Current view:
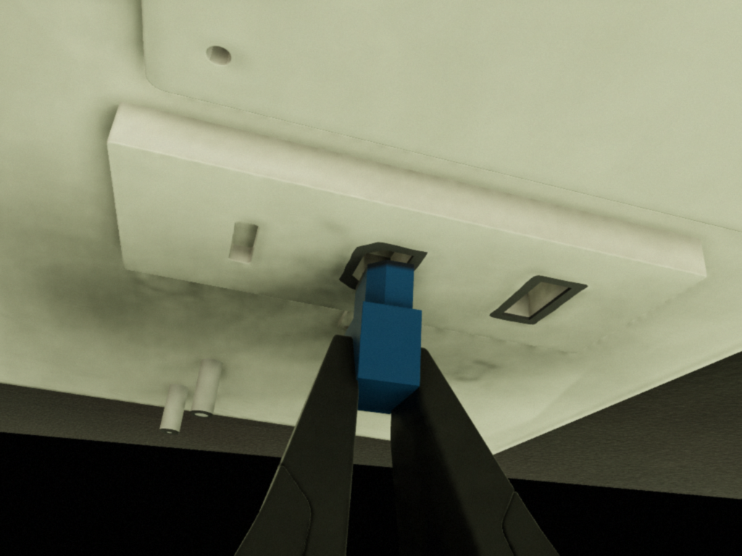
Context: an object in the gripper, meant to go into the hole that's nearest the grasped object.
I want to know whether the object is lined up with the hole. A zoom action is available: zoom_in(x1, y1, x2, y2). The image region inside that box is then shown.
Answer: zoom_in(270, 220, 500, 450)
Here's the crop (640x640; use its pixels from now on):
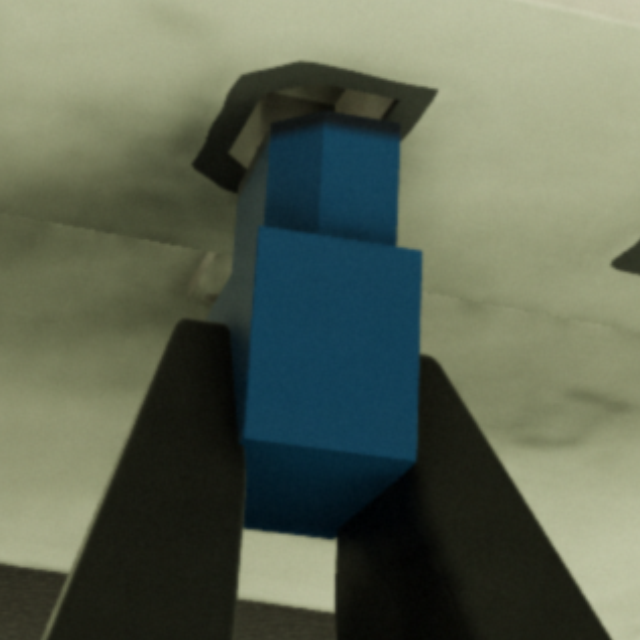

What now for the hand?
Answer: Shift the object 1 mm left and 2 mm away from the camera. Then guide it straight in.
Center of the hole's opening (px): (303, 139)
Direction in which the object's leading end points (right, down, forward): [0.06, -0.89, 0.45]
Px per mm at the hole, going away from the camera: 6.0
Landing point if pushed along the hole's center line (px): (314, 128)
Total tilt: 1°
